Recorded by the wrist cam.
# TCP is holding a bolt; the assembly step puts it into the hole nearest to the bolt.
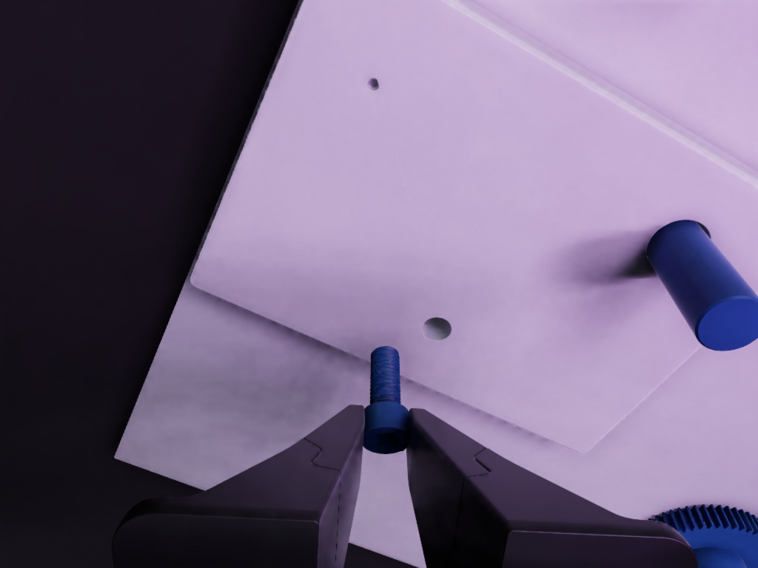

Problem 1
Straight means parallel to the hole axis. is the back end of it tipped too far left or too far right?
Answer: right
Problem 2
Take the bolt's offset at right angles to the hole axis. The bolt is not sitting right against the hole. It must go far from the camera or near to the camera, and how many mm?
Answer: Far from the camera, by 4 mm.
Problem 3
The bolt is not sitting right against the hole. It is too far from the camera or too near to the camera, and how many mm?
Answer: Too near to the camera, by 4 mm.
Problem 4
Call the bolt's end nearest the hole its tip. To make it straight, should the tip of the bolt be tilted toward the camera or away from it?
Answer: The tip should be tilted 10° away from the camera.
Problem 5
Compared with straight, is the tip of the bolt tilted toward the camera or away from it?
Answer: The tip is tilted 10° toward the camera.
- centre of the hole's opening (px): (436, 329)
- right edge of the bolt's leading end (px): (399, 355)
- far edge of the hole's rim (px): (436, 340)
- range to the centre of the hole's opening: 19.1 cm
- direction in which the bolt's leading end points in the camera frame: [-0.01, -0.69, 0.73]
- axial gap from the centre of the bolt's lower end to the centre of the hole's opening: 18 mm
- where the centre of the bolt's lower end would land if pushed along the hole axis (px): (387, 318)
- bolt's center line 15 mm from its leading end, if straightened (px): (382, 391)
